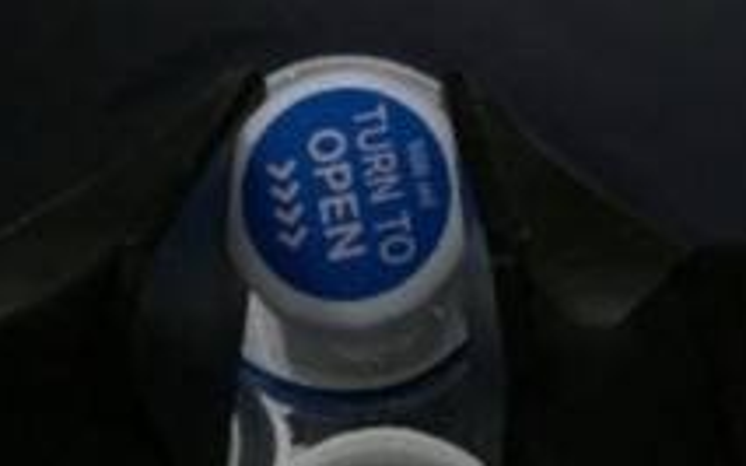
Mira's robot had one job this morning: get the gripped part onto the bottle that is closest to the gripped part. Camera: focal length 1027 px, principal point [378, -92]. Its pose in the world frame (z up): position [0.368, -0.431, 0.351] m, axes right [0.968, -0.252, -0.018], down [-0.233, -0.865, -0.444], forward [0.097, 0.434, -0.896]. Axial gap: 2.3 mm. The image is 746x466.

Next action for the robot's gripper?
Move the gripped part 3.4 mm left and 9.2 mm up in the image. Then guide it straight on.
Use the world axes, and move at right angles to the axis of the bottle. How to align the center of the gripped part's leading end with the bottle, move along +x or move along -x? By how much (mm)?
-x, 1.0 mm
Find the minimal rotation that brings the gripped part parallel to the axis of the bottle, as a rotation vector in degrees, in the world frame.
[1, 1, 0]
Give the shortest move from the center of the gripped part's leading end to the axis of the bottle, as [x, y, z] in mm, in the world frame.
[-1.0, 9.7, 0.0]
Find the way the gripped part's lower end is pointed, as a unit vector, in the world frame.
[0.02, -0.02, -1.00]
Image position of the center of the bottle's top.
[330, 150]
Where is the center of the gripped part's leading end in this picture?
[354, 216]
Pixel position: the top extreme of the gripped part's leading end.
[355, 100]
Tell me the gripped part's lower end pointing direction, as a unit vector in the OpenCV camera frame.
[0.04, 0.46, 0.89]
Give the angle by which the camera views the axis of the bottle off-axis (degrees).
14°
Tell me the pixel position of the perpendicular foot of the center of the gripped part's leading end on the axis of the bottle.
[329, 146]
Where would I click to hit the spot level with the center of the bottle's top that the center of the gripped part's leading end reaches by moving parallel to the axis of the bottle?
[355, 219]
